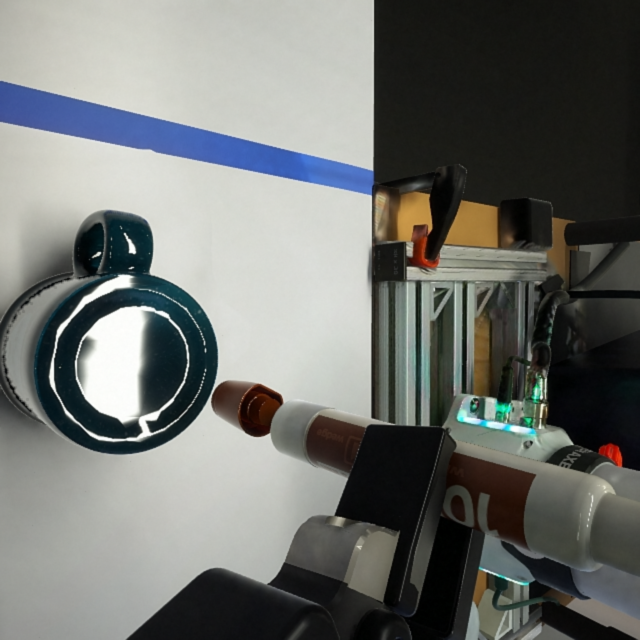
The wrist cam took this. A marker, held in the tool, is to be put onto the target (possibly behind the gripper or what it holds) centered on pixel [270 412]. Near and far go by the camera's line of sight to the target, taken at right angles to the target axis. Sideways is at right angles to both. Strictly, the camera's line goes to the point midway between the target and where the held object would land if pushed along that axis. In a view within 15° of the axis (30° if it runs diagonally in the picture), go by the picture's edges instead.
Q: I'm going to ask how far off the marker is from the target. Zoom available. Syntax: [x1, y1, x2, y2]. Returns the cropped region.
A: [260, 370, 380, 490]
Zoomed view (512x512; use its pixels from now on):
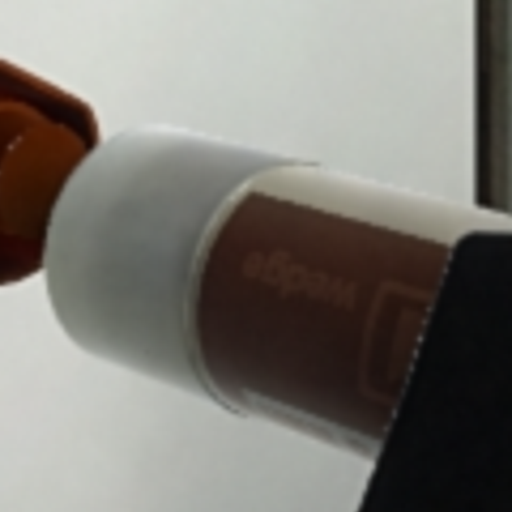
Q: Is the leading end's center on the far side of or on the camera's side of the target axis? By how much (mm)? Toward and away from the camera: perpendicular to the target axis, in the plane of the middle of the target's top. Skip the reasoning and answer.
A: 1.7 mm to the far side
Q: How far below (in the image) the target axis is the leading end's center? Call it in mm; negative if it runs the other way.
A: +2.1
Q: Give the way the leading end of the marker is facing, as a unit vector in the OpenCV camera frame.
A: [-0.65, -0.04, 0.76]
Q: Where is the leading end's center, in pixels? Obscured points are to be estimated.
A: [139, 243]
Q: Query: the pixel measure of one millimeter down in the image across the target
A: 13.0
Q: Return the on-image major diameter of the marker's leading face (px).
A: 244
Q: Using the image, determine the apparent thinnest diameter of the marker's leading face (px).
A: 182
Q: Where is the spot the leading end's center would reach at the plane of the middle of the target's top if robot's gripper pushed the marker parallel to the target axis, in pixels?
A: [52, 213]
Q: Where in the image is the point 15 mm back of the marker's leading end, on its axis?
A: [272, 285]
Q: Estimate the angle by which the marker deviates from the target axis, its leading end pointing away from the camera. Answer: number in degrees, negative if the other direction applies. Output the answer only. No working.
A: -1
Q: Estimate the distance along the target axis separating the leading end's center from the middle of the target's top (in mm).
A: 11.5
